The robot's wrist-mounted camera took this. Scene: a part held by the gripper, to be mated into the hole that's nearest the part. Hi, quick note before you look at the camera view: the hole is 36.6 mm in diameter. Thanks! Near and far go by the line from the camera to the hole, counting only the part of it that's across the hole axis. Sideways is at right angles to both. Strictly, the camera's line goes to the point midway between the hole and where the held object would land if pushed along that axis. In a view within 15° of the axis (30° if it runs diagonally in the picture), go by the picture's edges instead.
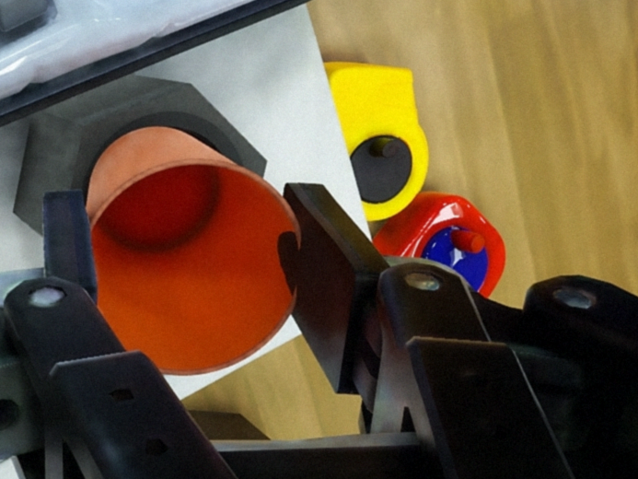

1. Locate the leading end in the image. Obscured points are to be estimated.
(153, 189)
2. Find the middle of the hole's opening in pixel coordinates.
(165, 202)
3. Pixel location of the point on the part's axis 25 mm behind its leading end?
(170, 223)
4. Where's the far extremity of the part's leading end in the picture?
(209, 217)
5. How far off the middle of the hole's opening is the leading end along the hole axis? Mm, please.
6.8 mm
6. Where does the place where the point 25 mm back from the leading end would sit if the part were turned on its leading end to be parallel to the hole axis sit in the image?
(201, 210)
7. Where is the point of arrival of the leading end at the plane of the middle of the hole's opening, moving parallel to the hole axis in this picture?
(142, 184)
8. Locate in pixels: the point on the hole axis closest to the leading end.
(177, 207)
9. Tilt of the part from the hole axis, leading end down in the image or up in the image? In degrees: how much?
12 degrees up
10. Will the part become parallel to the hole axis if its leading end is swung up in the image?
no
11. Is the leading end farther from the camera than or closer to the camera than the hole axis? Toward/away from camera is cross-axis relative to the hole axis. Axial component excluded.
closer
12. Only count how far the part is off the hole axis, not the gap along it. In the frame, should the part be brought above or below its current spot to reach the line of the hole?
Below
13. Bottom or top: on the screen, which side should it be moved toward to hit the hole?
bottom
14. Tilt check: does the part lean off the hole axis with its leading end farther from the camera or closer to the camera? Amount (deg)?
12 degrees farther
